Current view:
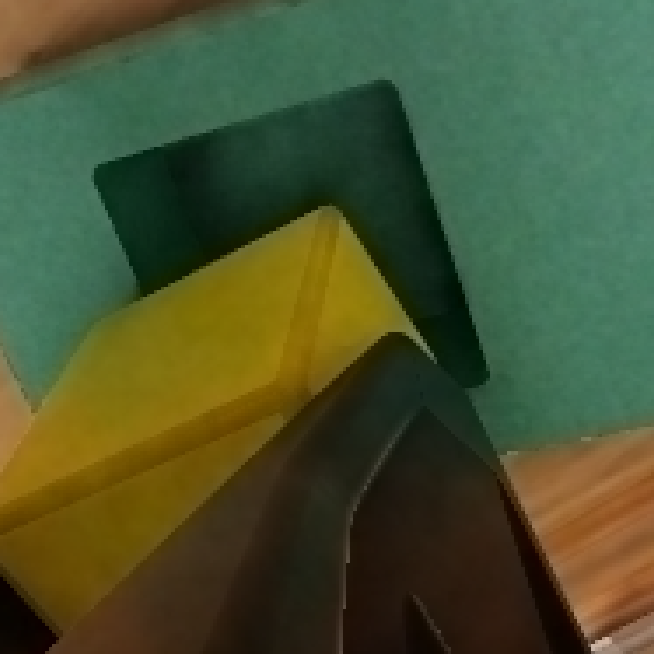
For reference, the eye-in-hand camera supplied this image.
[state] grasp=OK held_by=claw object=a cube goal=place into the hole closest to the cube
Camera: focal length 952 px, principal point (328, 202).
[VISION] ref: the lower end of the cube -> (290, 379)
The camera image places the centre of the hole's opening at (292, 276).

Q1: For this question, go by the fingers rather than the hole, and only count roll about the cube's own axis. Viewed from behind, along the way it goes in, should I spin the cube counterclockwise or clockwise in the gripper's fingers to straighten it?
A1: counterclockwise
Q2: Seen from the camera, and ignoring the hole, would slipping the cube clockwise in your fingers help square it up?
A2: No
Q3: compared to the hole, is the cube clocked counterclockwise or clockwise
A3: counterclockwise
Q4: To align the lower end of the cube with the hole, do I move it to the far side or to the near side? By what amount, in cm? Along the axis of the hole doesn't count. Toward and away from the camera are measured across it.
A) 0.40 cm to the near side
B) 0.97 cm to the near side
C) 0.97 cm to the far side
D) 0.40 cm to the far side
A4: B
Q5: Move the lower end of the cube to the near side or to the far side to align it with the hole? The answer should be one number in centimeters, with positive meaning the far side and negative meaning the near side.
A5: -0.97
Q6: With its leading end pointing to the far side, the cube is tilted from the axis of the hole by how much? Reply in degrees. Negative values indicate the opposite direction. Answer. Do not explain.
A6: -2
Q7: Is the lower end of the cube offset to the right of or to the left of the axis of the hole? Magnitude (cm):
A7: Right, 0.35 cm
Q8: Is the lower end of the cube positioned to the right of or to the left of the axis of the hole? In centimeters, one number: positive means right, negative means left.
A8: +0.35
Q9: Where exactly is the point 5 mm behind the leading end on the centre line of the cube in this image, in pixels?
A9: (282, 410)
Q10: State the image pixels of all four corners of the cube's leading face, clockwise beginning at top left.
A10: (88, 321), (335, 194), (490, 436), (252, 532)
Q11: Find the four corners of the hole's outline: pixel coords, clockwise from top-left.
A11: (87, 168), (392, 75), (493, 383), (209, 443)
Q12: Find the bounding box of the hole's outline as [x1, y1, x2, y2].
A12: [87, 75, 493, 443]
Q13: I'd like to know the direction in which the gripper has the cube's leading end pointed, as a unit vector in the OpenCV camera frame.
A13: [0.10, -0.41, 0.90]
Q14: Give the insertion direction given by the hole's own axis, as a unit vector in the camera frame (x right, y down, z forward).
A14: [0.15, -0.36, 0.92]
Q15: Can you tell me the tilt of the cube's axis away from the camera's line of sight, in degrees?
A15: 36°
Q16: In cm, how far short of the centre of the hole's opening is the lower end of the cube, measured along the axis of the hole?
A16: 0.20 cm
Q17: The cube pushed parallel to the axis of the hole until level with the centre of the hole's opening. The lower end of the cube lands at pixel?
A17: (294, 368)
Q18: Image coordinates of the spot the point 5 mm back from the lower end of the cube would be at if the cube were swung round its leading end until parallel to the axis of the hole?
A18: (280, 407)
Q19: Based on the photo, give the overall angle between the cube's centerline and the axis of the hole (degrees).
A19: 4°
